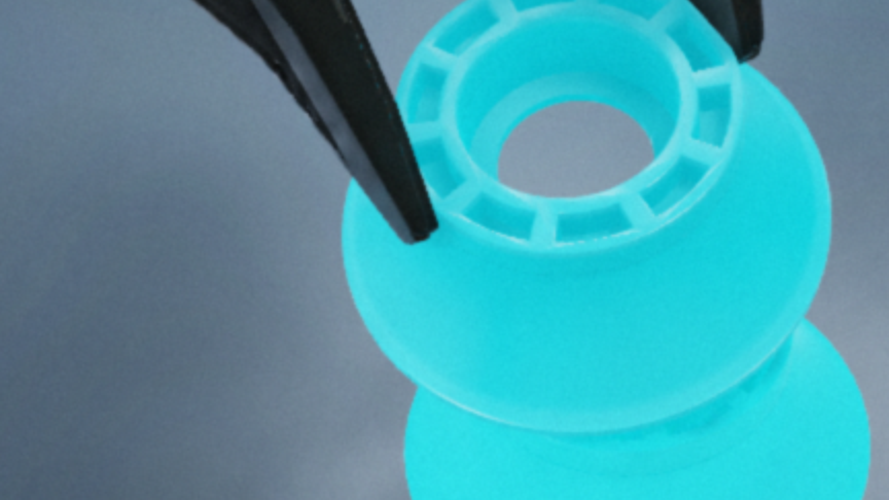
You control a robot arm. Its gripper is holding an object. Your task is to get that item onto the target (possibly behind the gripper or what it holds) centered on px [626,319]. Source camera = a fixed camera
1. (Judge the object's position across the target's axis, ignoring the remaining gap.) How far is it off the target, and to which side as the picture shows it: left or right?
4.6 mm to the left
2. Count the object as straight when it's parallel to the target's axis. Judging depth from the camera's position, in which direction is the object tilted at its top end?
Toward the camera's position
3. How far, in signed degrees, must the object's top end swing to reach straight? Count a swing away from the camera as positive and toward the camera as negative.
+10.4°
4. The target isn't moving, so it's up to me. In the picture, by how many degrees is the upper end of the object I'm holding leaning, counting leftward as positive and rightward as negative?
1.9°
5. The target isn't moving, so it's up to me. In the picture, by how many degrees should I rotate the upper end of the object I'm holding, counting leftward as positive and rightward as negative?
-1.9°
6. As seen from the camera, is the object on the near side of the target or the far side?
far
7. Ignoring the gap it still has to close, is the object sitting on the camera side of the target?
No
